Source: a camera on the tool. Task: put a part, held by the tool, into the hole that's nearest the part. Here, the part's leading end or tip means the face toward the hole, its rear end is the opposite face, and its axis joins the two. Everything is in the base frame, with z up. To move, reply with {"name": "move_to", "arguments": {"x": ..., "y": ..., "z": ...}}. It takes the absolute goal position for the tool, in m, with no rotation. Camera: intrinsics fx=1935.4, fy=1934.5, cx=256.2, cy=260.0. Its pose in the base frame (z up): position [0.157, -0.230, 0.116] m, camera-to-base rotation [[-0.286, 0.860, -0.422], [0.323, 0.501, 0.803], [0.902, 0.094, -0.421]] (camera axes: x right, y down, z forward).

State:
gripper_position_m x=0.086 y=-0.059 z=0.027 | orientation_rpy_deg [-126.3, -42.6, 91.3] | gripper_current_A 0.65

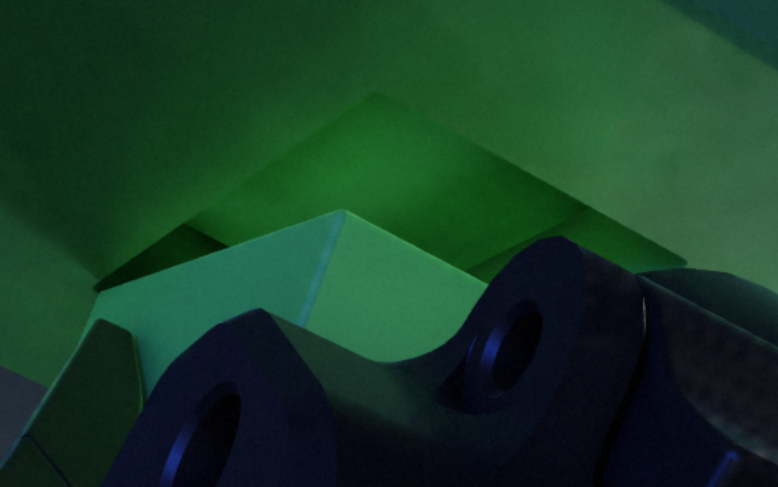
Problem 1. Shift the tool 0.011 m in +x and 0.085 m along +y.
{"name": "move_to", "arguments": {"x": 0.097, "y": 0.026, "z": 0.027}}
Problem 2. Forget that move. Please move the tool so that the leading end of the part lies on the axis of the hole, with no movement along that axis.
{"name": "move_to", "arguments": {"x": 0.086, "y": -0.058, "z": 0.029}}
